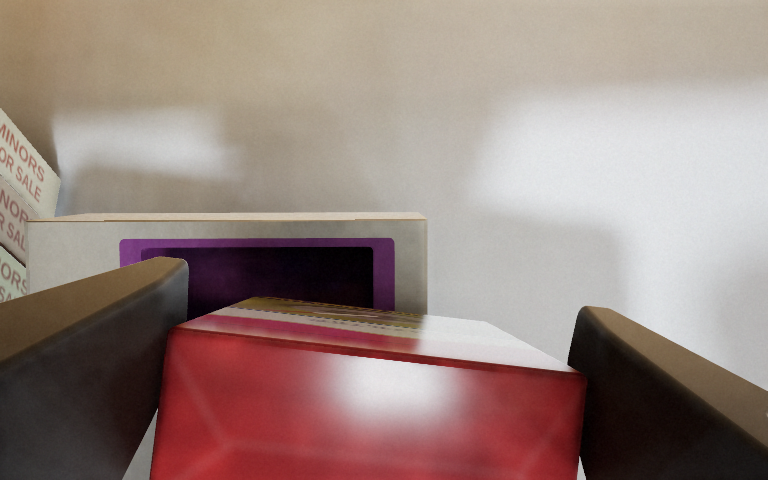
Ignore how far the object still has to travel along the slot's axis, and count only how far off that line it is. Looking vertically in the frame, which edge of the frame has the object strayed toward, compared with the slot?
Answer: The bottom edge
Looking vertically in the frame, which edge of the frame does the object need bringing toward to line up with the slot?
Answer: The top edge
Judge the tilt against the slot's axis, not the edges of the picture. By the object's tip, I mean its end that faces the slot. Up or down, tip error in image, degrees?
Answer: Down 5°
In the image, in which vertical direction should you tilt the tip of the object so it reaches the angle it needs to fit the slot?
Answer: Up
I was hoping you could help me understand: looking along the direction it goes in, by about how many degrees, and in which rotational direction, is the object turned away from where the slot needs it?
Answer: 7° clockwise
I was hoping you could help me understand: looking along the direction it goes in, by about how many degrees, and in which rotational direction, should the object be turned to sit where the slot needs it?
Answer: 7° counterclockwise
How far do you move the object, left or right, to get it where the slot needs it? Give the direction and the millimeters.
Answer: 26.7 mm left
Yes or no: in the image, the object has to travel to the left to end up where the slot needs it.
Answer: Yes
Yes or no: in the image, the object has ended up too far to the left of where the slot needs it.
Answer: No
